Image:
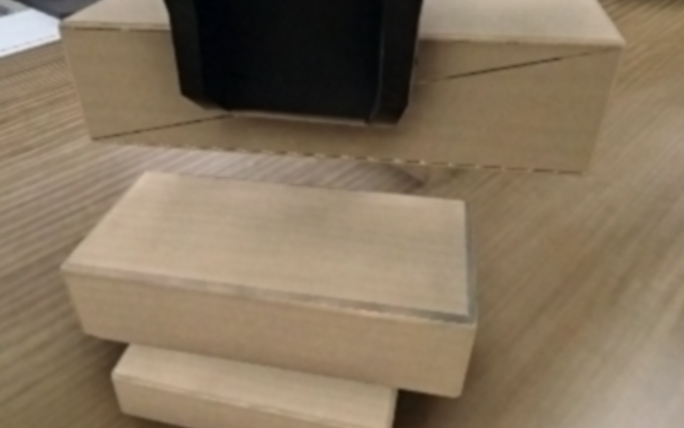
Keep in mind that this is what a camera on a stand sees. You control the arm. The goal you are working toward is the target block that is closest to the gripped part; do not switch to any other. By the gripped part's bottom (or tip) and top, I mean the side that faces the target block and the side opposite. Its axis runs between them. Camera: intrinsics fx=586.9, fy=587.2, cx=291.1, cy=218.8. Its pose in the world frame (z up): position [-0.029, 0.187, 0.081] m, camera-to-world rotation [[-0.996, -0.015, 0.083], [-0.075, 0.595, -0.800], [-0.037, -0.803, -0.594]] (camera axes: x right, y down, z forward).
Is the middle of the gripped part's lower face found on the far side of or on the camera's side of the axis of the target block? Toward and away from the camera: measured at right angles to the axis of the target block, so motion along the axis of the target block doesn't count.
far side

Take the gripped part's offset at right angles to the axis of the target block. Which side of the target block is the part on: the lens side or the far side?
the far side

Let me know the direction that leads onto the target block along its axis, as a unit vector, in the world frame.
[0.00, 0.00, -1.00]

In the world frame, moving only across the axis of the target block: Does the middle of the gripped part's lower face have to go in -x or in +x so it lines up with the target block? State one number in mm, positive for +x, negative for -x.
9

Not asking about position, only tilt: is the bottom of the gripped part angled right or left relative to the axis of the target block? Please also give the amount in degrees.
1° right

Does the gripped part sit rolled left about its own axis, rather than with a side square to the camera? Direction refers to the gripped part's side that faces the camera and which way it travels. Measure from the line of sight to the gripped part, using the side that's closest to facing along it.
yes

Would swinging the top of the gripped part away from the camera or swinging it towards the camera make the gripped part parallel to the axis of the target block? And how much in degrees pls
1° towards

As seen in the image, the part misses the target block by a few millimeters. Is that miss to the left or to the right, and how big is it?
To the right, 9 mm

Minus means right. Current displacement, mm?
-9 mm

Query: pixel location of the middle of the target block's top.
[276, 230]

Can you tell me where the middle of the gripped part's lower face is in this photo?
[336, 109]

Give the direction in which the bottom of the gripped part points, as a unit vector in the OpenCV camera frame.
[0.05, 0.81, 0.58]

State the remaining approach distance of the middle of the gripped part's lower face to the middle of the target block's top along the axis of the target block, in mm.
20 mm

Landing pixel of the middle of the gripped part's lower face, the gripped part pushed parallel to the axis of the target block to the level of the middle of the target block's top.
[335, 222]
